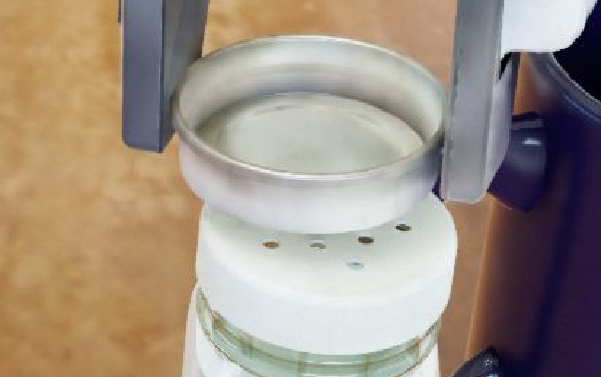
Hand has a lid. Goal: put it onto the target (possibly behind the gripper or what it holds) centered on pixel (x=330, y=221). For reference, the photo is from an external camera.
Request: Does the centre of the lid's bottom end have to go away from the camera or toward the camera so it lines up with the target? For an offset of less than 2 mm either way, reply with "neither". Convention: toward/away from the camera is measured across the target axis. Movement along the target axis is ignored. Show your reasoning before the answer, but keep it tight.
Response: Lower end at (309, 163), target at (330, 221)
Gap along the axis ≈ 6.3 mm
Pushed straight on, it lands at (305, 196)
Its miss has a component of 22.4 px away from the camera
Scale that way ≈ 3.68 px/mm
Offset = 22.4 / 3.68 = 6.1 mm
Answer: Toward

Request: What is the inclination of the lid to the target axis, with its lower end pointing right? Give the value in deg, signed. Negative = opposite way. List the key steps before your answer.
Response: Lower end at (309, 163)
10 mm back along its center line: (312, 109)
If it were straight, that would be at (315, 111)
The difference has a component of 3.9 px left
At about 6.47 px/mm, that's 3.9 / 6.47 = 0.6 mm
Its back end leans asin(0.6 / 10) = 3° that way, so its lower end points right
Answer: 3

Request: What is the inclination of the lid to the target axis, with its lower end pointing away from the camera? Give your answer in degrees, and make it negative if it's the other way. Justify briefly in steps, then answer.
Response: Lower end at (309, 163)
10 mm back along its center line: (312, 109)
If it were straight, that would be at (315, 111)
The difference has a component of 1.3 px away from the camera
At about 3.53 px/mm, that's 1.3 / 3.53 = 0.4 mm
Its back end leans asin(0.4 / 10) = 2° that way, so its lower end points toward the camera
Answer: -2

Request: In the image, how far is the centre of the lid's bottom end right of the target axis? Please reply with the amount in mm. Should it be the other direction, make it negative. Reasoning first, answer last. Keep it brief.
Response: Lower end at (309, 163), target at (330, 221)
Gap along the axis ≈ 6.3 mm
Pushed straight on, it lands at (305, 196)
Its miss has a component of 27.5 px left
Scale that way ≈ 6.36 px/mm
Offset = 27.5 / 6.36 = 4.3 mm
Answer: -4.3

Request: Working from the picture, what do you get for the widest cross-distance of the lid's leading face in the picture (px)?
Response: 260

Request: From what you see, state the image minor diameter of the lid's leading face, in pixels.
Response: 138

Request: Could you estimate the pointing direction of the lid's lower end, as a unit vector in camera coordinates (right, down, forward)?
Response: [-0.08, 0.85, 0.52]

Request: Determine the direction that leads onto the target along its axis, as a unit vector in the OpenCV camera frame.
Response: [-0.14, 0.82, 0.55]
